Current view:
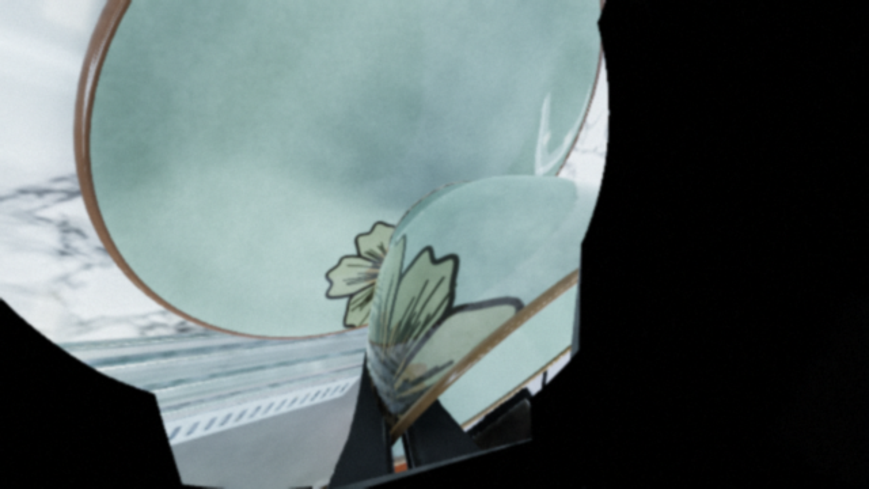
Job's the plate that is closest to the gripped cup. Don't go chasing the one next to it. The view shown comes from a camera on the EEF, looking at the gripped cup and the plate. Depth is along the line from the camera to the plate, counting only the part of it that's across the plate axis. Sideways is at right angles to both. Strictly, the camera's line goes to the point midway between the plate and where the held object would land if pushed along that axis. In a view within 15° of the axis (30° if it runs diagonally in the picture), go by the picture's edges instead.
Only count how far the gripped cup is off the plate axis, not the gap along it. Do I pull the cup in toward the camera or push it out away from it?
Pull it in toward the camera, 11.6 mm.

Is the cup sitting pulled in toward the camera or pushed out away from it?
Pushed out away from the camera, 11.6 mm.
